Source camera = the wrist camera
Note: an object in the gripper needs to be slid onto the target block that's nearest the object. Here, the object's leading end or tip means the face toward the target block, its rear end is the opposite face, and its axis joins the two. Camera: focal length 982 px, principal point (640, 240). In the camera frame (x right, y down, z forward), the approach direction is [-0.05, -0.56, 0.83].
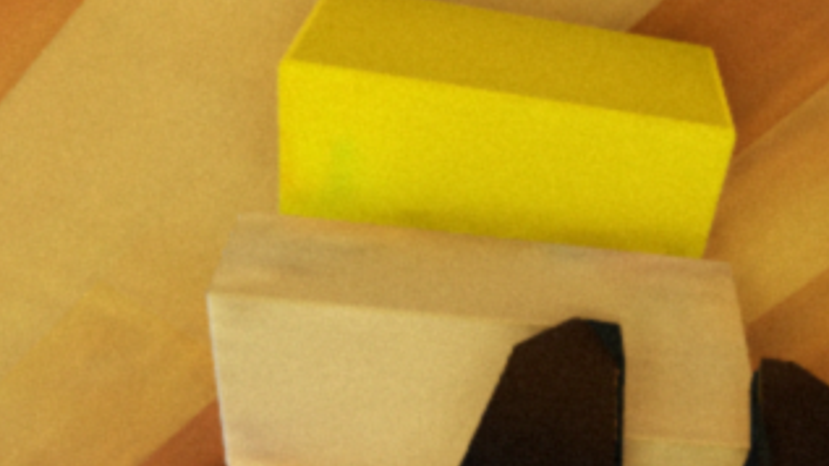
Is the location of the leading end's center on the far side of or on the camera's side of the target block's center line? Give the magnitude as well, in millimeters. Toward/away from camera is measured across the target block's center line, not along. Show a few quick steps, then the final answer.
Leading end at (485, 323), target block at (502, 192)
Gap along the axis ≈ 18.4 mm
Pushed straight on, it lands at (495, 241)
Its miss has a component of 49.9 px away from the camera
Scale that way ≈ 6.03 px/mm
Offset = 49.9 / 6.03 = 8.3 mm
Answer: Far side, 8.3 mm

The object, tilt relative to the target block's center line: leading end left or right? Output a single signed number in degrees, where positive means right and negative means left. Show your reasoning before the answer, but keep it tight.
Leading end at (485, 323)
10 mm back along its center line: (479, 381)
If it were straight, that would be at (478, 376)
The difference has a component of 1.6 px right
At about 8.56 px/mm, that's 1.6 / 8.56 = 0.2 mm
Its rear end leans asin(0.2 / 10) = 1° that way, so its leading end points left
Answer: -1

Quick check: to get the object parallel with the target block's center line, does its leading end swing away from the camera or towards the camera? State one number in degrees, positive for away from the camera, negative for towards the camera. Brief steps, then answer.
If it were straight, the object would be seen about 39° from end-on
It's seen about 44° from end-on
Its rear end leans 44 - 39 = 5° away from the camera, so its leading end points towards the camera
Answer: 5

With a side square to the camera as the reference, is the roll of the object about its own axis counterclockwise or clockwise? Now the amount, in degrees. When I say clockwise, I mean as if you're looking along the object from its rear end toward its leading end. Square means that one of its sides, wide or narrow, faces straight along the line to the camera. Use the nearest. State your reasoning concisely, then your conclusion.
Across its leading end, its midline runs from (248, 301) to (705, 343)
Square to the camera, that would run from (249, 303) to (706, 341)
So it's rolled about 1° clockwise
Answer: Clockwise, 1°

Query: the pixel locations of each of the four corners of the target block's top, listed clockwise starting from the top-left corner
(275, 58), (740, 132), (691, 303), (275, 249)

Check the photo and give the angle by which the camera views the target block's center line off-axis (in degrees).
31°
